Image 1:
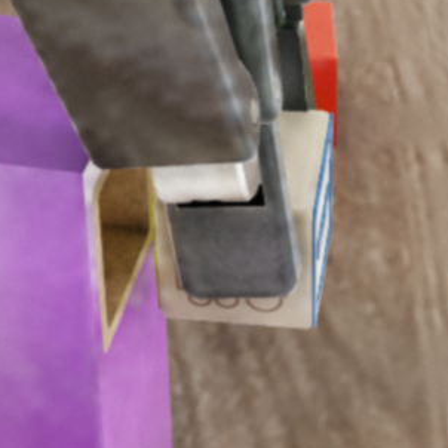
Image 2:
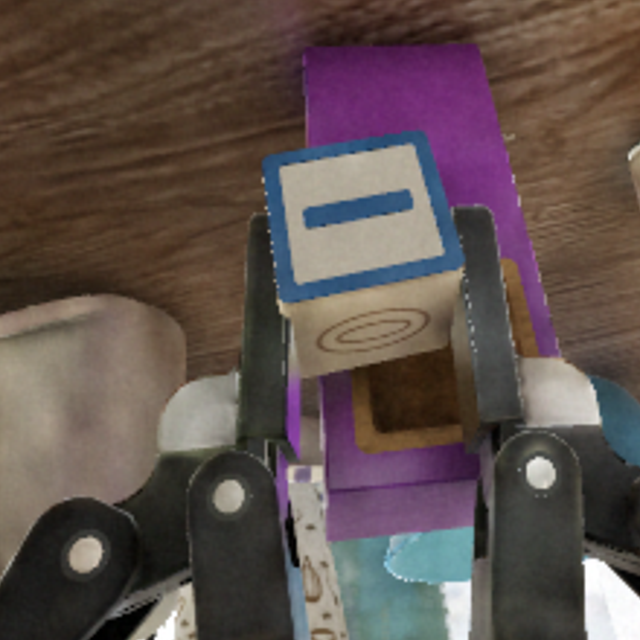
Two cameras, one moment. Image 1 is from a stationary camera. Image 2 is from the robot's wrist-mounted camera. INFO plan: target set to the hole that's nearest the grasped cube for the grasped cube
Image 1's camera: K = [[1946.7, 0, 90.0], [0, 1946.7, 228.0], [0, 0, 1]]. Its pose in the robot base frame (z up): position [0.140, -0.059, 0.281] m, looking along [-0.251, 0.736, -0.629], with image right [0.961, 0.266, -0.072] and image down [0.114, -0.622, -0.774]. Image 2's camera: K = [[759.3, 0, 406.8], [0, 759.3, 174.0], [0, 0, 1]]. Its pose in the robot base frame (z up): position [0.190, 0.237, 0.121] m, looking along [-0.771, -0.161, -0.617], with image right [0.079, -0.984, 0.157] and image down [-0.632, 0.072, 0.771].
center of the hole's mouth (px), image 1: [125, 214]
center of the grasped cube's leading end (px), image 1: [166, 209]
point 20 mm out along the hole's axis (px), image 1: [231, 227]
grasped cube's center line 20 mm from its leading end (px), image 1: [269, 217]
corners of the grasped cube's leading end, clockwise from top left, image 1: [176, 100], [183, 218], [157, 318], [148, 200]
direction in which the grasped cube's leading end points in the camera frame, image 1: [-0.98, -0.08, 0.20]
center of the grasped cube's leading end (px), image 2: [359, 297]
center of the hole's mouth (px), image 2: [443, 346]
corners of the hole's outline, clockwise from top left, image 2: [358, 280], [504, 272], [538, 419], [373, 433]
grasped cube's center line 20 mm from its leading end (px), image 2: [355, 239]
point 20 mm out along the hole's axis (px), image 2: [458, 293]
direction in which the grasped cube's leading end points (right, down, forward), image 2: [-0.02, 0.63, 0.77]
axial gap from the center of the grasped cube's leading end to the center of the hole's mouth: 3 mm
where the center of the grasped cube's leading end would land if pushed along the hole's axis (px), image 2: [358, 306]
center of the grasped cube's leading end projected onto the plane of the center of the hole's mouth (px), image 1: [149, 207]

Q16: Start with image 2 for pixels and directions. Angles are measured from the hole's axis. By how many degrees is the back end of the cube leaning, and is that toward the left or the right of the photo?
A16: 4°, toward the left.

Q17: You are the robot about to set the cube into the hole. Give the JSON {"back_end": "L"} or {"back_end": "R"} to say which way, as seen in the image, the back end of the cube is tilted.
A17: {"back_end": "L"}

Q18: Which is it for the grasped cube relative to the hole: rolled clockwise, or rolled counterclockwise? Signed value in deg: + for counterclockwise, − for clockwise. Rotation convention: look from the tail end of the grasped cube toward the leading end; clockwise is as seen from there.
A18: 5

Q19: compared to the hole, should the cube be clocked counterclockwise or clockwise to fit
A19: clockwise

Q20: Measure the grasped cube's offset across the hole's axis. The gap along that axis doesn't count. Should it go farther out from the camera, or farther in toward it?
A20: Farther in toward the camera, 5 mm.

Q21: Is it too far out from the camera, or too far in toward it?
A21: Too far out from the camera, 5 mm.

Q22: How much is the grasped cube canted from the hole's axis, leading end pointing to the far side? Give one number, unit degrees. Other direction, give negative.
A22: 1

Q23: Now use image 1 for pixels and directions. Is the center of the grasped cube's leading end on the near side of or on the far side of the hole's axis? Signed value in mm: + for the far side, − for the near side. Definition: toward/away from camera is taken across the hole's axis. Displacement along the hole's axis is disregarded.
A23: 19

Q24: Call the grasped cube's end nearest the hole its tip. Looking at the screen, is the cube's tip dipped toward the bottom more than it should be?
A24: Yes

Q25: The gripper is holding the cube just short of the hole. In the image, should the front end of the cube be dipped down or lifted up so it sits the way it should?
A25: up
